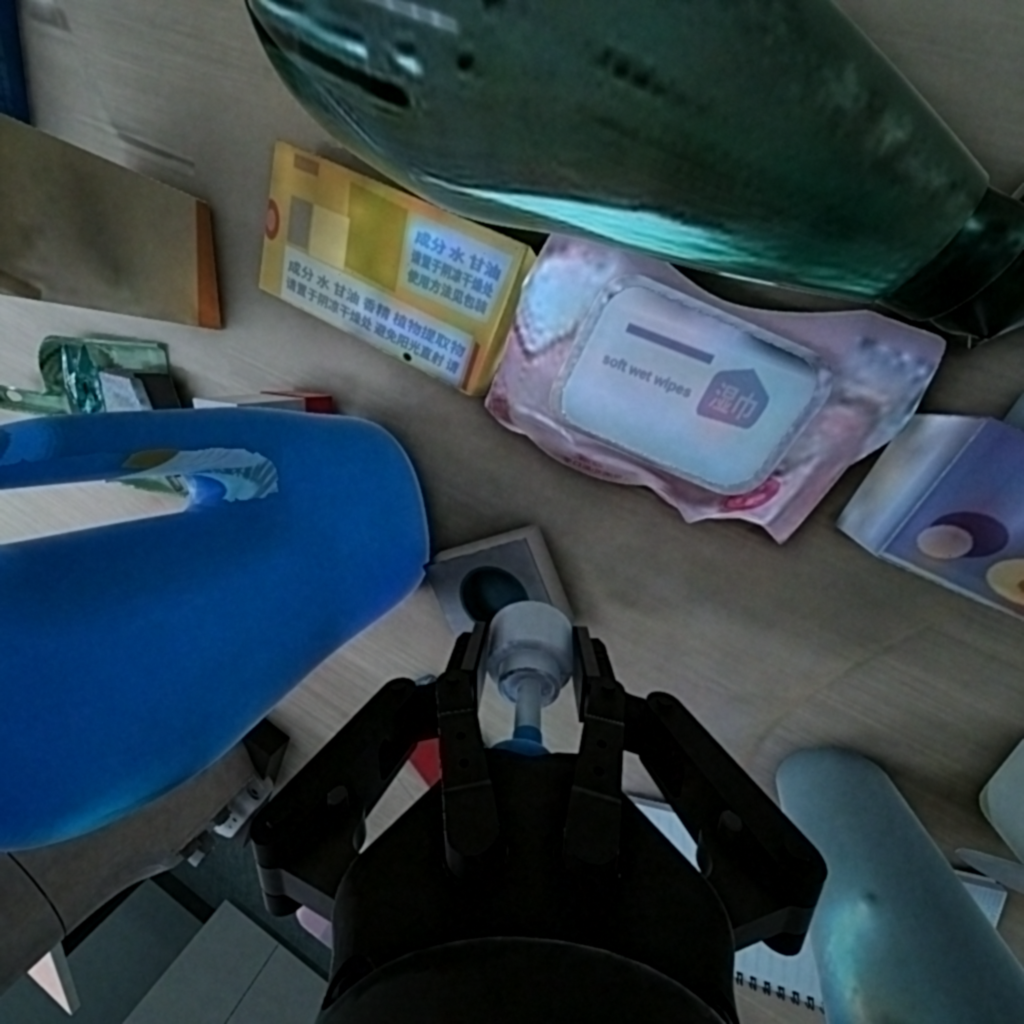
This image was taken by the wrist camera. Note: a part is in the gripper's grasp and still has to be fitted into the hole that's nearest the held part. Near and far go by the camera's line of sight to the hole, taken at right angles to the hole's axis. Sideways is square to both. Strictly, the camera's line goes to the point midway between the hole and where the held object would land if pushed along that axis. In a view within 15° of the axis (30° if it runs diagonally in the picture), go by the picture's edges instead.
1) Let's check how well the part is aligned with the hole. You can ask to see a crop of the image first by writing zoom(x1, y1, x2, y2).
zoom(340, 490, 680, 830)
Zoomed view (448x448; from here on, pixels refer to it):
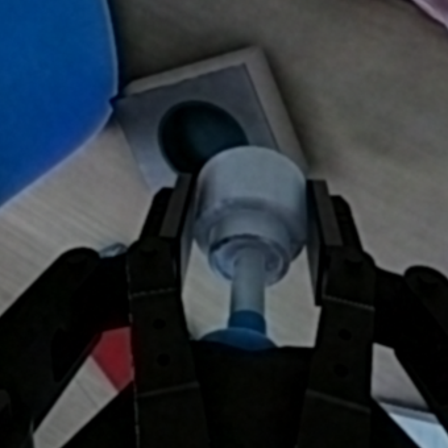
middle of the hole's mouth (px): (202, 146)
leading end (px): (251, 188)
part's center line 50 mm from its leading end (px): (248, 316)
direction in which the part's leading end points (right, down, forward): [0.06, -0.46, 0.89]
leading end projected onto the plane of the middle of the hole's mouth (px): (274, 140)

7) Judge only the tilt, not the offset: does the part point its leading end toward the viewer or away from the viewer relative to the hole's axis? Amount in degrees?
toward, 1°

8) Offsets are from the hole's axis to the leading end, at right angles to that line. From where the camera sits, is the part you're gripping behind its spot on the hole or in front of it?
In front

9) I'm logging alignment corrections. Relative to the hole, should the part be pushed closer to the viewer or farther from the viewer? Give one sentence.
It should be pushed farther from the viewer.

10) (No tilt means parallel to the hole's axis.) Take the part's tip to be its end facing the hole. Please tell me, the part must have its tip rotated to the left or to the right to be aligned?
To the right.

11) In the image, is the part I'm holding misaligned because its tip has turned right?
No
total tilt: 18°
